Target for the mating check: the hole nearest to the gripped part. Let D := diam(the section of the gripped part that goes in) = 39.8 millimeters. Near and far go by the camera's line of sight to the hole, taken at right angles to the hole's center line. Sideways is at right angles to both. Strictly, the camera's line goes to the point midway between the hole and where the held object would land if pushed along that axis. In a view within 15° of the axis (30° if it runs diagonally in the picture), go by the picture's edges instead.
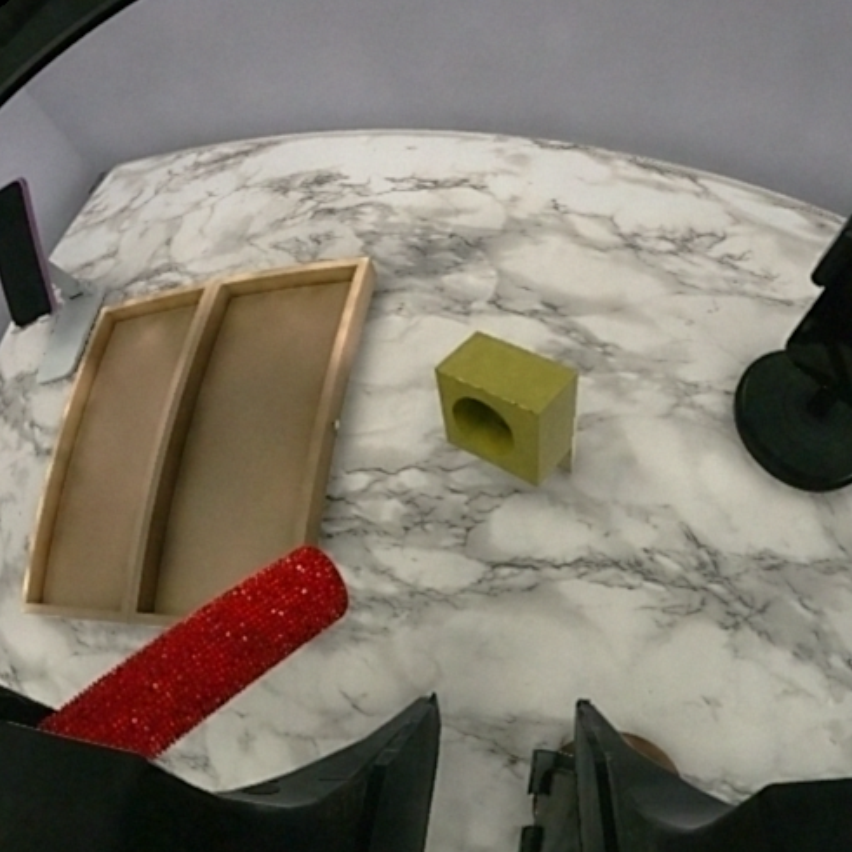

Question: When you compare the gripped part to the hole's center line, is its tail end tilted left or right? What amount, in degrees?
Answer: left, 16°

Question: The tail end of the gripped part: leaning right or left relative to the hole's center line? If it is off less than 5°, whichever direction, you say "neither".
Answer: left

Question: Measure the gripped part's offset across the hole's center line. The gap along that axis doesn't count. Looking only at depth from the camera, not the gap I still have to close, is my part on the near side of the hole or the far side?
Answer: It's on the far side.

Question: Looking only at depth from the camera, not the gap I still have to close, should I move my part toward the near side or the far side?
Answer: Toward the near side.

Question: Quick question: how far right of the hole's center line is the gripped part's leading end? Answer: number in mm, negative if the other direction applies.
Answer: -8.9

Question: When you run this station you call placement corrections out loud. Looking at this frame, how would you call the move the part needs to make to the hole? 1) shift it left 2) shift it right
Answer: 2

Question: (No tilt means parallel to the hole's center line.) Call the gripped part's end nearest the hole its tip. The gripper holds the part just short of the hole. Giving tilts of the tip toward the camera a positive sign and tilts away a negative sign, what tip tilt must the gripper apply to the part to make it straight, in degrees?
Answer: +18°

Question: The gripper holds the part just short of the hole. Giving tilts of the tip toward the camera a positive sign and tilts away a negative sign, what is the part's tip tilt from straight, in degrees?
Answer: -18°
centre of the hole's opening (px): (482, 427)
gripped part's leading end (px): (324, 579)
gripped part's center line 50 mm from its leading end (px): (241, 635)
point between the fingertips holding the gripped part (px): (78, 741)
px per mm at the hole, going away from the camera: 1.0
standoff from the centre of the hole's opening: 112.2 mm
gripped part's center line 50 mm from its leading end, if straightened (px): (259, 663)
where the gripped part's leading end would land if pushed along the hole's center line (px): (463, 424)
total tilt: 24°
